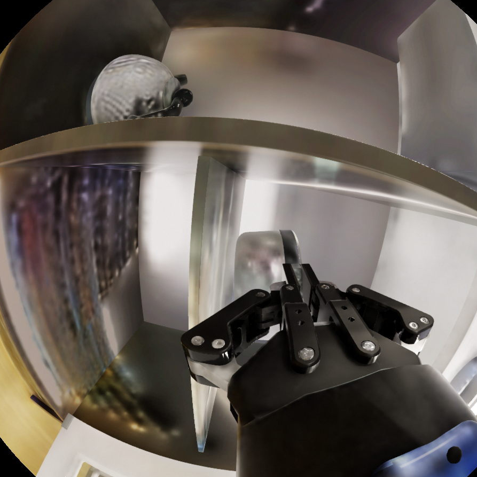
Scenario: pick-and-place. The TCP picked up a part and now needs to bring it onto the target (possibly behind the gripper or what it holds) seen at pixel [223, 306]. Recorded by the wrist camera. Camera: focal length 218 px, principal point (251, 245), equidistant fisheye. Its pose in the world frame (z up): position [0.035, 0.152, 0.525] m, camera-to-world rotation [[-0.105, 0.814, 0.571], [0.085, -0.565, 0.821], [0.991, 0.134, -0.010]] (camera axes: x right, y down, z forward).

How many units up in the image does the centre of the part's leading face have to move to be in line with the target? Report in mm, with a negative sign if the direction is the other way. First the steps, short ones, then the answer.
Leading end at (237, 285), target at (223, 306)
Gap along the axis ≈ 13.5 mm
Pushed straight on, it lands at (225, 283)
Its miss has a component of 22.8 px up in the image
Scale that way ≈ 0.88 px/mm
Offset = 22.8 / 0.88 = 25.9 mm
Final answer: -25.9
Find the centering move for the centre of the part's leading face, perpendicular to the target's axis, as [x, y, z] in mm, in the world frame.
[26.1, -11.8, 0.0]
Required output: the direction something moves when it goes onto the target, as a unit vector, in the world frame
[0.00, 0.00, -1.00]
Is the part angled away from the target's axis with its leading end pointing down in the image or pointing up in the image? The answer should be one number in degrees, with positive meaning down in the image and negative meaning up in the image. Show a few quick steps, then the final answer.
Leading end at (237, 285)
30 mm back along its center line: (264, 285)
If it were straight, that would be at (264, 289)
The difference has a component of 3.7 px up in the image
At about 0.9 px/mm, that's 3.7 / 0.9 = 4.1 mm
Its tail end leans asin(4.1 / 30) = 8° that way, so its leading end points down in the image
Final answer: 8
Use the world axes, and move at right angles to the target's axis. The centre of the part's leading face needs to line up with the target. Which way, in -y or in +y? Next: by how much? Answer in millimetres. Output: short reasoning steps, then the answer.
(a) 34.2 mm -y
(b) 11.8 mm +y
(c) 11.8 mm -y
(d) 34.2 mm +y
Move down in the image ≈ 26.1 mm, along [0.66, -0.75, 0.00]
Move away from the camera ≈ 11.8 mm, along [0.75, 0.66, 0.00]
y: 26.1 × -0.75 + 11.8 × 0.66 = -11.8 mm
Final answer: c
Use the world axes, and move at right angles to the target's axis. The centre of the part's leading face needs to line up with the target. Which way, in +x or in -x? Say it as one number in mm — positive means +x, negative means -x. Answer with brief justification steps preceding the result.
Move down in the image ≈ 26.1 mm, along [0.66, -0.75, 0.00]
Move away from the camera ≈ 11.8 mm, along [0.75, 0.66, 0.00]
x: 26.1 × 0.66 + 11.8 × 0.75 = 26.1 mm
Final answer: 26.1
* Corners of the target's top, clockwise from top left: (210, 154), (246, 179), (227, 339), (203, 453)
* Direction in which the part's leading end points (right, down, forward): [-1.00, 0.01, 0.01]
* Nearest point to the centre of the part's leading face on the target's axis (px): (235, 308)
